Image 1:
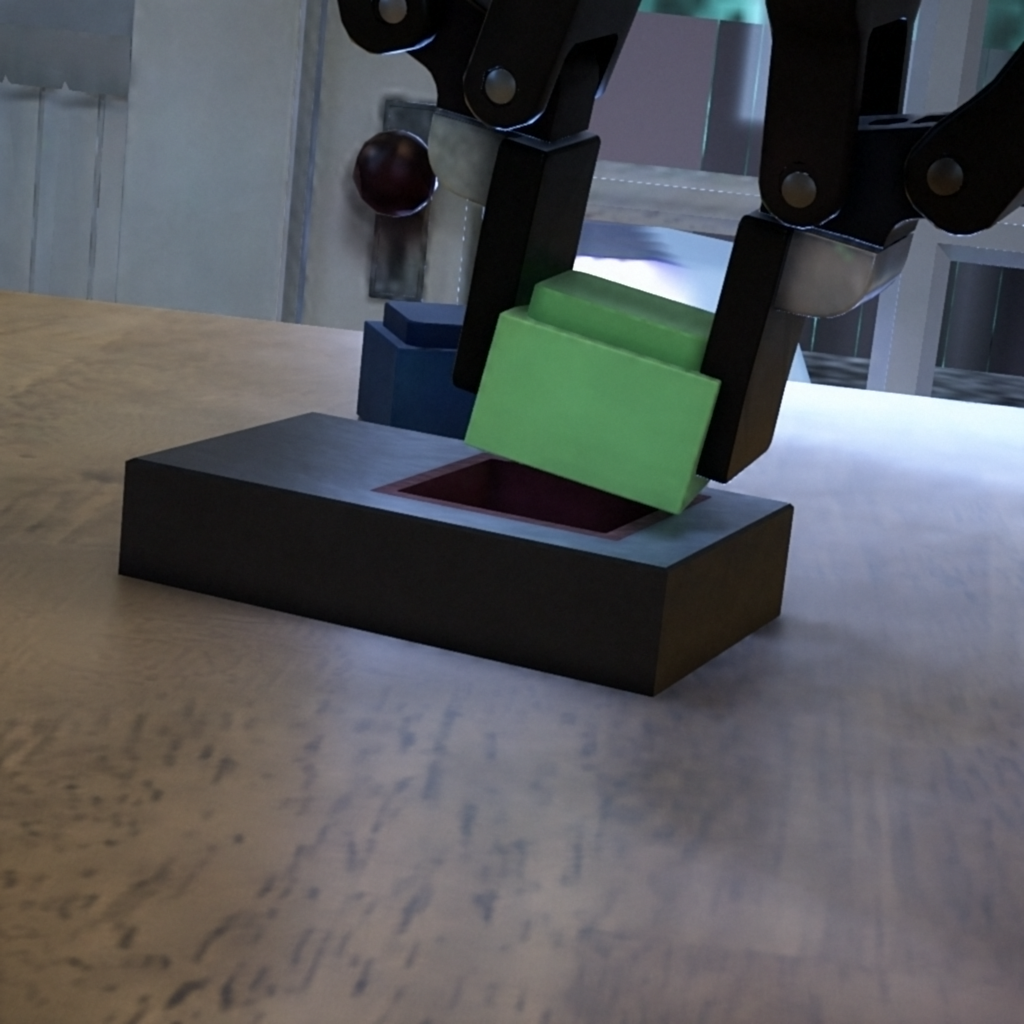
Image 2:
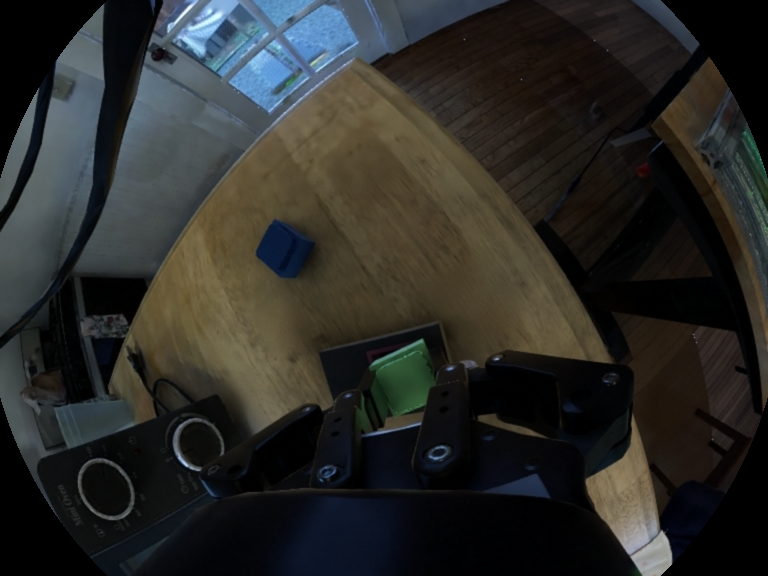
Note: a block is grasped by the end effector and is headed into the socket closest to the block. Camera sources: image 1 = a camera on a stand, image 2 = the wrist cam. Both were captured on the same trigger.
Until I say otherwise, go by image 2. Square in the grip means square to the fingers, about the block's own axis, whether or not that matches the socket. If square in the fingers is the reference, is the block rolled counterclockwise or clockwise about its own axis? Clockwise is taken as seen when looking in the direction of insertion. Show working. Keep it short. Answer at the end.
Across its leading end, its midline runs from (385, 384) to (434, 362)
Square in the fingers, that would run from (384, 380) to (435, 365)
So it's rolled about 9° counterclockwise
Answer: counterclockwise

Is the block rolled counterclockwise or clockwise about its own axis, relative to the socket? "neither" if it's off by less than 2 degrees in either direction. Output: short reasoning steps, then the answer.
Across its leading end, its midline runs from (385, 384) to (434, 362)
Matched to the socket, that would run from (384, 379) to (435, 366)
So it's rolled about 11° counterclockwise
Answer: counterclockwise

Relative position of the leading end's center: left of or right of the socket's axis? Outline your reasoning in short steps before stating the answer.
Leading end at (409, 373), socket at (402, 374)
Gap along the axis ≈ 5.8 mm
Pushed straight in, it lands at (411, 370)
Its miss has a component of 9.5 px right
Scale that way ≈ 1.6 px/mm
Offset = 9.5 / 1.6 = 5.9 mm
Answer: right

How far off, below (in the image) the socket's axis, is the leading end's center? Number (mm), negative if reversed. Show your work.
Leading end at (409, 373), socket at (402, 374)
Gap along the axis ≈ 5.8 mm
Pushed straight in, it lands at (411, 370)
Its miss has a component of 4.1 px up in the image
Scale that way ≈ 1.53 px/mm
Offset = 4.1 / 1.53 = 2.7 mm
Answer: -2.7

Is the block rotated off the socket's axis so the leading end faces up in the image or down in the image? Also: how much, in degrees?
down, 5 degrees

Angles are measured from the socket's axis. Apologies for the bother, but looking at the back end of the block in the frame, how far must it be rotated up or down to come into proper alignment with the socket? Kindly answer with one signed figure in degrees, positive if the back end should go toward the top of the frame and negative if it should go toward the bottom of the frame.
-5°

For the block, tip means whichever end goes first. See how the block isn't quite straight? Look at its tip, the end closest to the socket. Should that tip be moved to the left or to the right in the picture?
Right

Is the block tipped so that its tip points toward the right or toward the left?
Its tip points toward the left.
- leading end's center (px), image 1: (593, 461)
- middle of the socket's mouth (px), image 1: (545, 493)
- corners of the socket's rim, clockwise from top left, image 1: (395, 491), (491, 458), (688, 496), (606, 533)
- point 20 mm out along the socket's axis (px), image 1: (560, 357)
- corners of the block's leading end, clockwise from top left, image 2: (374, 360), (422, 338), (445, 385), (397, 406)
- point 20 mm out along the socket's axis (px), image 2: (394, 384)
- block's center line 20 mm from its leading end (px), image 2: (408, 381)
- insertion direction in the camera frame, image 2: [0.28, 0.00, 0.96]
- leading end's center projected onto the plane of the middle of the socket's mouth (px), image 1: (588, 500)

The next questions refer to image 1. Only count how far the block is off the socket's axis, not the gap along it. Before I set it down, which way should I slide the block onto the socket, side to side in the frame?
Left

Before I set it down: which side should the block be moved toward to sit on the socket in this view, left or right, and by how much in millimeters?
Left, 6.3 millimeters
